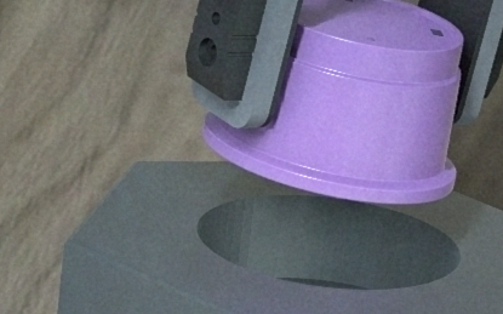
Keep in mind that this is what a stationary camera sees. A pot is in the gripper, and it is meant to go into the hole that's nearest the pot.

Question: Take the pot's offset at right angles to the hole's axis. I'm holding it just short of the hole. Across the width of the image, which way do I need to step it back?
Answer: To the right.
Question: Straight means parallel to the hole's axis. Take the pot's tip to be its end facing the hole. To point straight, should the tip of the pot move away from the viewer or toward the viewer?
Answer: away
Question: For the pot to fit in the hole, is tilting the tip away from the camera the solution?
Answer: Yes
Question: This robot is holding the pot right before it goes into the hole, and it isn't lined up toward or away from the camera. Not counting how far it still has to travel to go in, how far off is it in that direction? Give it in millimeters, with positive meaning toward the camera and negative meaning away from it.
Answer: -2.3 mm
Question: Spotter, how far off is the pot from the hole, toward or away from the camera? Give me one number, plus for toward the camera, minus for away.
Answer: -2.3 mm
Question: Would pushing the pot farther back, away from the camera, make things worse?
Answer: Yes
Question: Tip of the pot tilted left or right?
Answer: Left
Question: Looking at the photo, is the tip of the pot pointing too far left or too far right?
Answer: It's pointing too far left.
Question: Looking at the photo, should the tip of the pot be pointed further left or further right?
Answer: It should be pointed further right.
